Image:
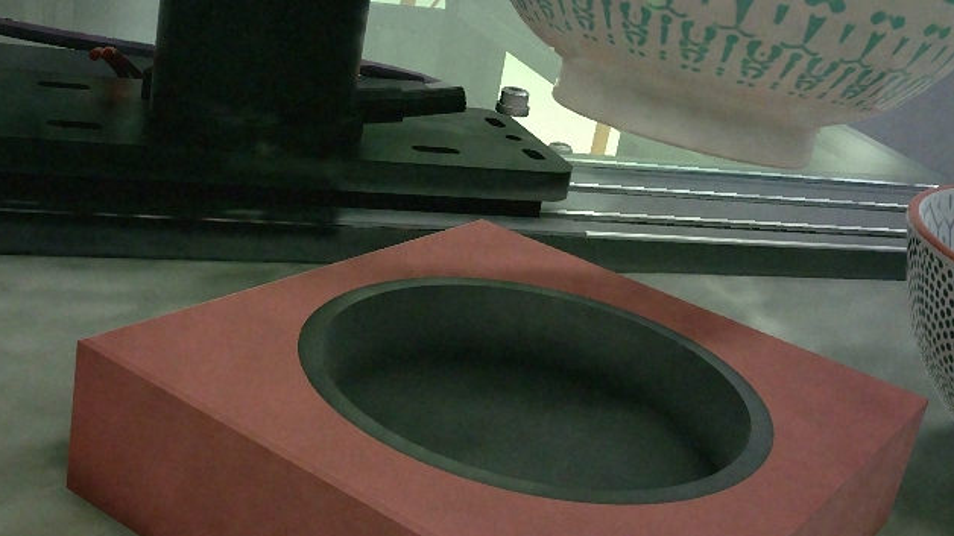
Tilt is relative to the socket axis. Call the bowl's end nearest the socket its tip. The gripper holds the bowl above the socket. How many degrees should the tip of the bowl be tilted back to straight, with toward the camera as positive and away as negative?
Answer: -7°
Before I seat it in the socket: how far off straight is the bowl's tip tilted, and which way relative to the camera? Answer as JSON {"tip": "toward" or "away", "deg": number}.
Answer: {"tip": "toward", "deg": 7}
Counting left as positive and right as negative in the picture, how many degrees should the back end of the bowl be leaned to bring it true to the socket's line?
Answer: 3°
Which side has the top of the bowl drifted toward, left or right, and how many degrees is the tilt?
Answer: Right, 3°
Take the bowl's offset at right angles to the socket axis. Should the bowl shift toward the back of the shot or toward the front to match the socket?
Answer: Toward the front
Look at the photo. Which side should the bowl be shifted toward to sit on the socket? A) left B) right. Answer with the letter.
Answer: A
